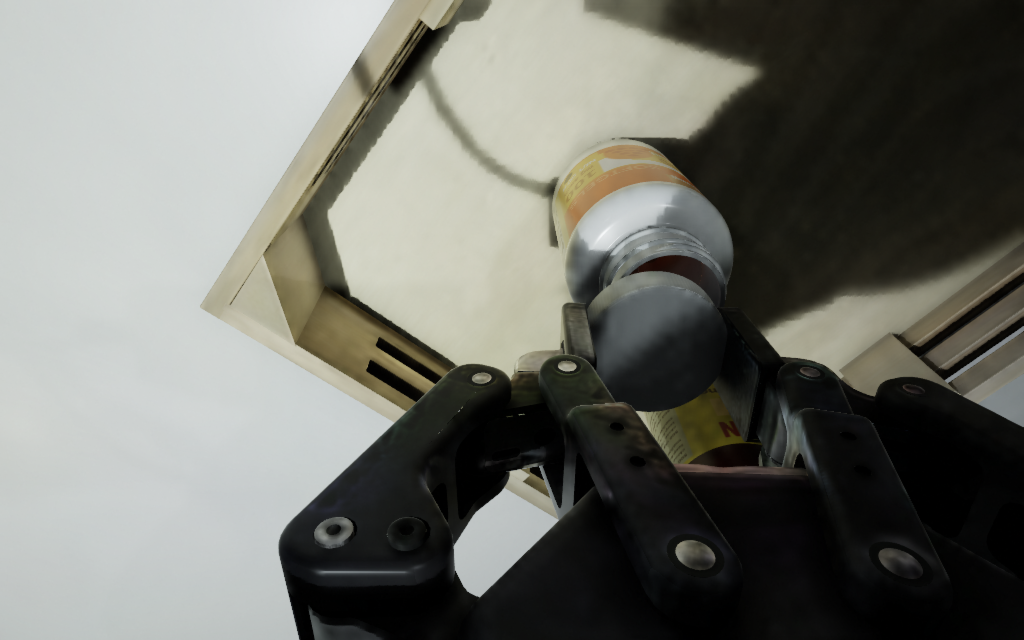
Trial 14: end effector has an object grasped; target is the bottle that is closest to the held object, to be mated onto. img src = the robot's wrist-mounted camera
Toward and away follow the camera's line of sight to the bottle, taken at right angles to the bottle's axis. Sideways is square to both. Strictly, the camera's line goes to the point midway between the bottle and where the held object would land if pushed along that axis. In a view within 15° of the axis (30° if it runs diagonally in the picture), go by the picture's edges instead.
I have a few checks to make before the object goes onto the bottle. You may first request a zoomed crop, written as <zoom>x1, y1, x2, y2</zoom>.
<zoom>520, 160, 810, 450</zoom>
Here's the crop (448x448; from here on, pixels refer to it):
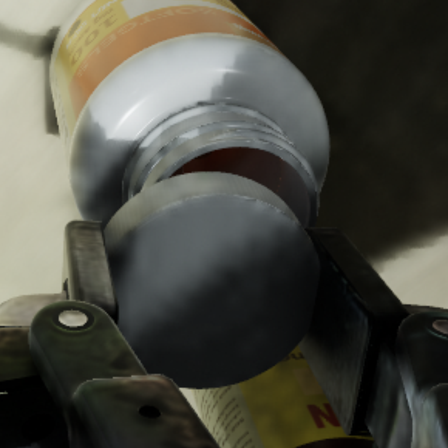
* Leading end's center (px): (197, 270)
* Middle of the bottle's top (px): (228, 222)
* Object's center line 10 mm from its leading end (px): (208, 296)
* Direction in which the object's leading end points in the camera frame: [0.02, -0.44, 0.90]
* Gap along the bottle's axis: 8 mm
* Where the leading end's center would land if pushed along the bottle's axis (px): (188, 248)
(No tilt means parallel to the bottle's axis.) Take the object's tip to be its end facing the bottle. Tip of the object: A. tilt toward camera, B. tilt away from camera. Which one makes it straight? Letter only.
A
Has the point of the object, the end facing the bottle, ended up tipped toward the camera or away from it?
Away from it
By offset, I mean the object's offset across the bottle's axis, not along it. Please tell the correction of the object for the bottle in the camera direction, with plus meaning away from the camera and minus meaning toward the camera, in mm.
-2 mm
